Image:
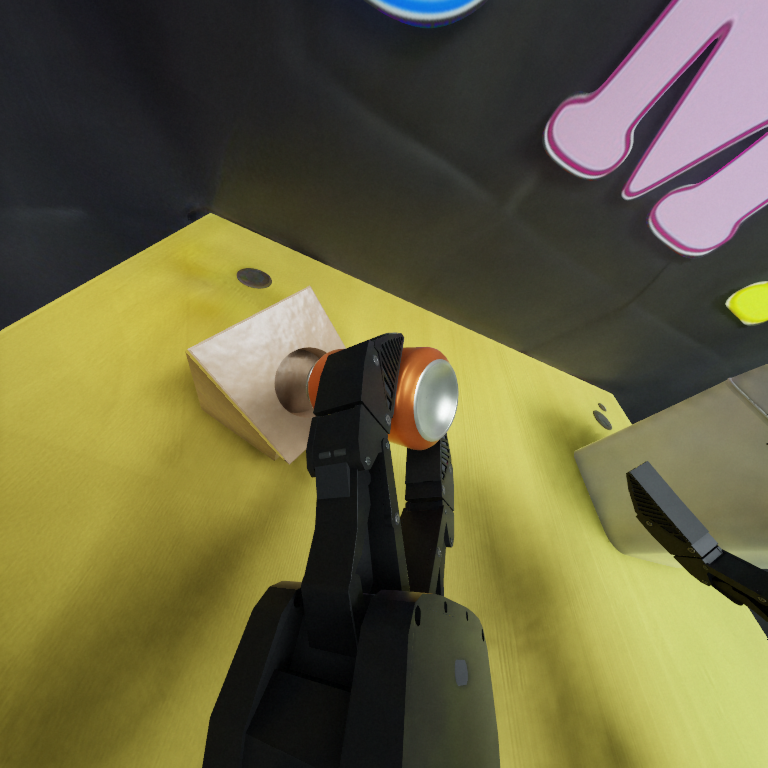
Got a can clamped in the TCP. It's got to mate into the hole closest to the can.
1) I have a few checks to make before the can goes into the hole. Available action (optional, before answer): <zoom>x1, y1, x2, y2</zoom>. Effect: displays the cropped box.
<zoom>220, 230, 500, 510</zoom>
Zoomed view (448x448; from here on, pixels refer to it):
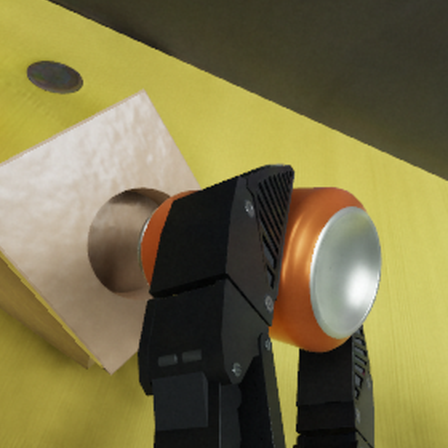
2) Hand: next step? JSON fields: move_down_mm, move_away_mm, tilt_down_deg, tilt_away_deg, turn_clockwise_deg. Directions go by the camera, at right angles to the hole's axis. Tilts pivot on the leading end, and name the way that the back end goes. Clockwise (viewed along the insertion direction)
{"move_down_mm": 0.5, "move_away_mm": -8.1, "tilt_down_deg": -1, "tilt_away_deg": -7, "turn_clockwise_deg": 0}
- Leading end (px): (178, 247)
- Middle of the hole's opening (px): (146, 244)
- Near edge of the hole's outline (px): (87, 237)
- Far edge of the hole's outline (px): (194, 250)
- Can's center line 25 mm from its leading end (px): (205, 251)
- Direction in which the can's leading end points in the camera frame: [-0.72, -0.08, 0.68]
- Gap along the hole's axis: 27 mm
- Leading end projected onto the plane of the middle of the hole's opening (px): (158, 245)
